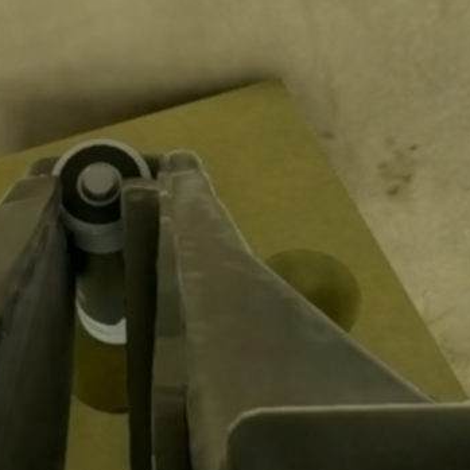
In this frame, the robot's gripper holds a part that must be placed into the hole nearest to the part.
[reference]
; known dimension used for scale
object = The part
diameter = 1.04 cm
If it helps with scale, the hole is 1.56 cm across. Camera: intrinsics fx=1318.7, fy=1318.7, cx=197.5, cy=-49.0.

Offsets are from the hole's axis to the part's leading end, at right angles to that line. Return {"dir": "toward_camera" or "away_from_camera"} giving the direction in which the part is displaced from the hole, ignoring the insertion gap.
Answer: {"dir": "away_from_camera"}
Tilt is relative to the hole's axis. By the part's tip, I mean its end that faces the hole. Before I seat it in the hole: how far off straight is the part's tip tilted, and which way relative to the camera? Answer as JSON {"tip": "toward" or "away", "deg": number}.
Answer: {"tip": "away", "deg": 17}
